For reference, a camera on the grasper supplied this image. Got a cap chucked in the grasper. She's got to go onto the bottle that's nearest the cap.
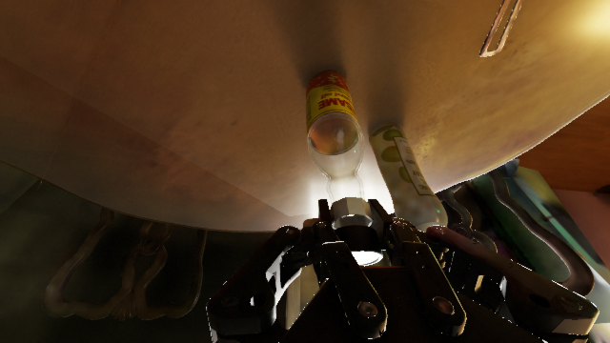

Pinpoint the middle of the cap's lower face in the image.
(351, 235)
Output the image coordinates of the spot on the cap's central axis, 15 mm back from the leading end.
(355, 256)
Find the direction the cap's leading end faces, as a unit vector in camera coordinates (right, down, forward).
[-0.02, -0.76, 0.65]
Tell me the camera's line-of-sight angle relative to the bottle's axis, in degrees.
64 degrees
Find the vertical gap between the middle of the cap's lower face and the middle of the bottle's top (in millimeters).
7 mm
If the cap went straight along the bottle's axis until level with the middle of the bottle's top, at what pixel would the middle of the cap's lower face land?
(349, 226)
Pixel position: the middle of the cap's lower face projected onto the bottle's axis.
(353, 232)
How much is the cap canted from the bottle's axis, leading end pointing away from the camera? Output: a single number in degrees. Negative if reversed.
-1
